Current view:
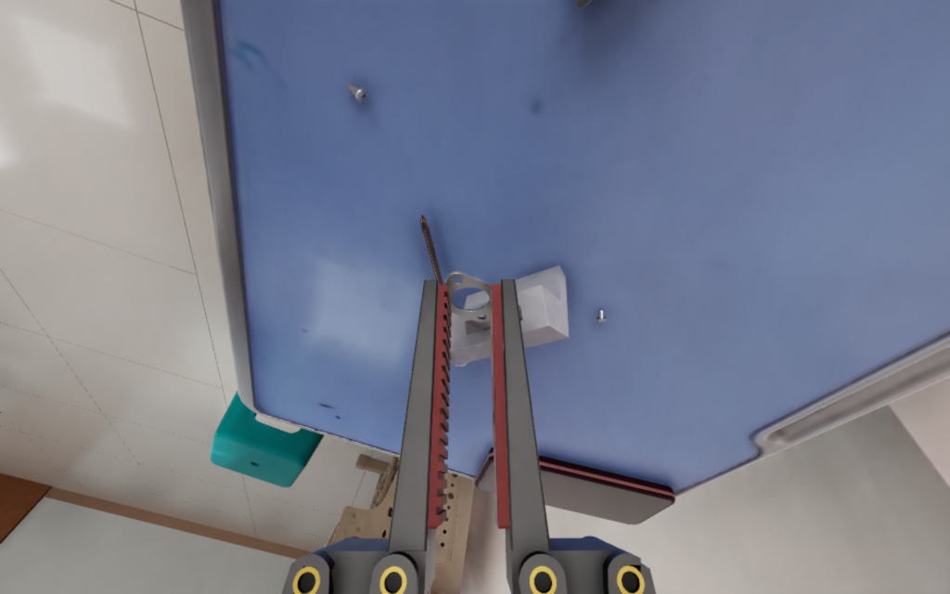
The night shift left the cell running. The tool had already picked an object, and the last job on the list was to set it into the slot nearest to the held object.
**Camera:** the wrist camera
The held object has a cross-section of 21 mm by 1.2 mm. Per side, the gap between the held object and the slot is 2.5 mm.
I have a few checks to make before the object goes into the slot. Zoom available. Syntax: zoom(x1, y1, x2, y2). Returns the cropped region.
zoom(400, 210, 560, 370)
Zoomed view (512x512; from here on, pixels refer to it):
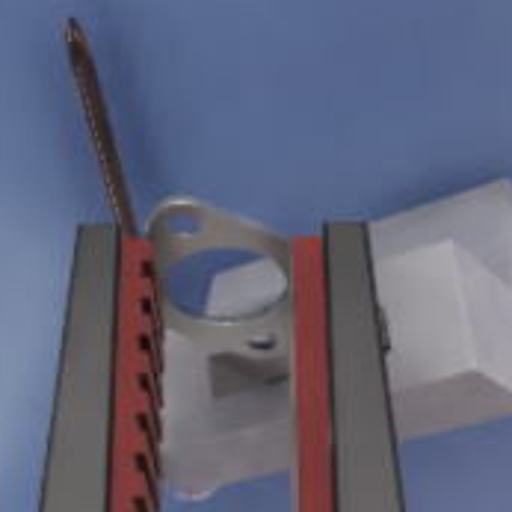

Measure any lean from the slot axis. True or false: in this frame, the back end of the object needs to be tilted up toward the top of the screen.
False

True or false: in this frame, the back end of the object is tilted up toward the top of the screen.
True

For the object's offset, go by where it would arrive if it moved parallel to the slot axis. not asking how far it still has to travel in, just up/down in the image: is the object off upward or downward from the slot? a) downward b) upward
a

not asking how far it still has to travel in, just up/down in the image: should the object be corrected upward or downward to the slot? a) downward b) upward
b

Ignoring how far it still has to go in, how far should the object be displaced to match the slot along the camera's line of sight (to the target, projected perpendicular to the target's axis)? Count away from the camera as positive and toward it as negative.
+1.9 mm

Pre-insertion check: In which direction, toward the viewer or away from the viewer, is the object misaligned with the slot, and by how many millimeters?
Toward the viewer, 1.9 mm
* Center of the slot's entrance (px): (295, 353)
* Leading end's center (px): (273, 354)
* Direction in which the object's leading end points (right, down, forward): [0.38, 0.57, 0.73]
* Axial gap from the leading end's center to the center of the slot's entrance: 8.1 mm
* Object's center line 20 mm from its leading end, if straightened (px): (186, 315)
